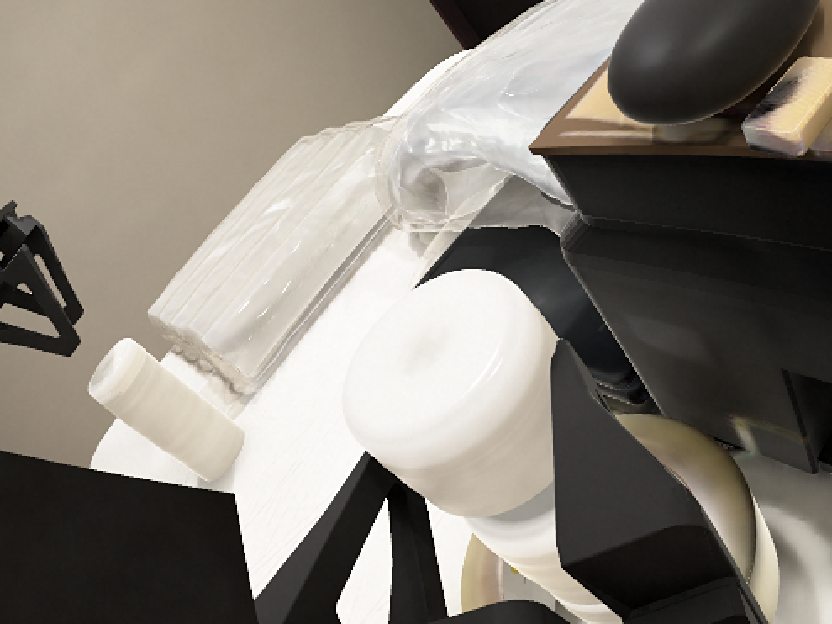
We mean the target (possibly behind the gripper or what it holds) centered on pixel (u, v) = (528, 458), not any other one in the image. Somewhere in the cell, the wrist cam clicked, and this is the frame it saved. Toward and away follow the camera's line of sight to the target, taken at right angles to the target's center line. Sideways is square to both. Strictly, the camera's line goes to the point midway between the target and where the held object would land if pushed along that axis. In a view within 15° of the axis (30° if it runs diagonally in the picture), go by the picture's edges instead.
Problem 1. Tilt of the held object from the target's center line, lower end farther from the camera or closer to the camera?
Farther
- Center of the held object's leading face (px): x=496, y=425
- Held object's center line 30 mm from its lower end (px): x=433, y=359
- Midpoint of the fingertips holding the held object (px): x=477, y=402
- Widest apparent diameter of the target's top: 176 px
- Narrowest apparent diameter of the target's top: 126 px
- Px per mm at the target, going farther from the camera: 2.5
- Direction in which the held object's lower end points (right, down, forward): [0.53, 0.56, 0.64]
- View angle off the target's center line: 44°
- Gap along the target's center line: 17.7 mm
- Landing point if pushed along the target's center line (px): x=528, y=458
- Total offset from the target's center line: 0.2 mm
